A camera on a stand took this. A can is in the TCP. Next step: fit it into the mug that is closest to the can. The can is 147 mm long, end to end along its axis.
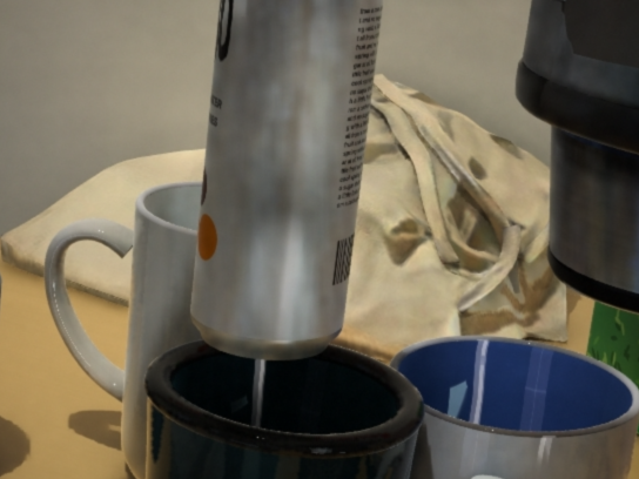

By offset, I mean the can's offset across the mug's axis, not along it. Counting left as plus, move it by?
-9.2 mm
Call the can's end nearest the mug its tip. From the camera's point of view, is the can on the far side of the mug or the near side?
The near side
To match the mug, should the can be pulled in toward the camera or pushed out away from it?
Pushed out
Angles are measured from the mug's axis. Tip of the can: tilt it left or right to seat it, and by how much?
Left by 2°
